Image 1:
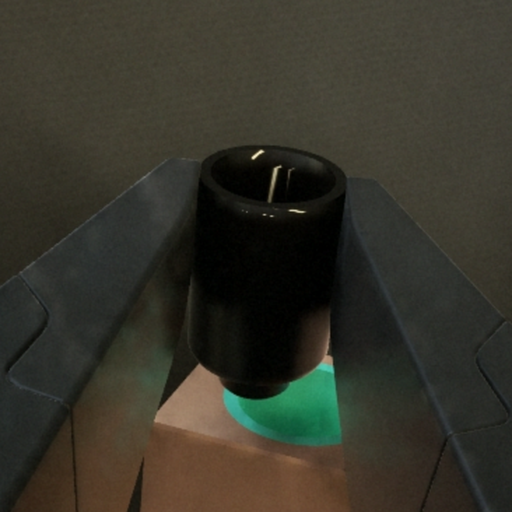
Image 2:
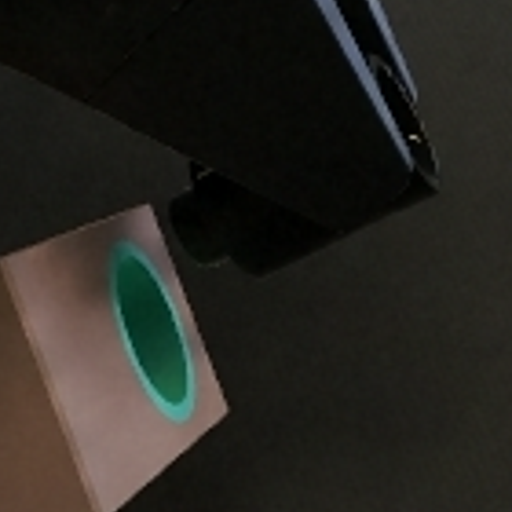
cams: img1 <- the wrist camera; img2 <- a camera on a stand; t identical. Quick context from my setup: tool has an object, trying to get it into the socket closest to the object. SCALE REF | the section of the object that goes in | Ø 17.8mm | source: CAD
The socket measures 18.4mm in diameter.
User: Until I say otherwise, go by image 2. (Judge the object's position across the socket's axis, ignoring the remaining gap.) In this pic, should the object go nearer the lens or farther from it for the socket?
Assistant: Nearer
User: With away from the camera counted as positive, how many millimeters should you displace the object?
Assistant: -4.3 mm
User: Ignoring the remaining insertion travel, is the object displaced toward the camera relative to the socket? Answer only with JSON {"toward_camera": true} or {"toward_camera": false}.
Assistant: {"toward_camera": false}
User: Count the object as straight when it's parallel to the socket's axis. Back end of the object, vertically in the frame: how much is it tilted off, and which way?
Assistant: 6°, up
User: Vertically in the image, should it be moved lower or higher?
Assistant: Lower
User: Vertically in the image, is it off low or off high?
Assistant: High
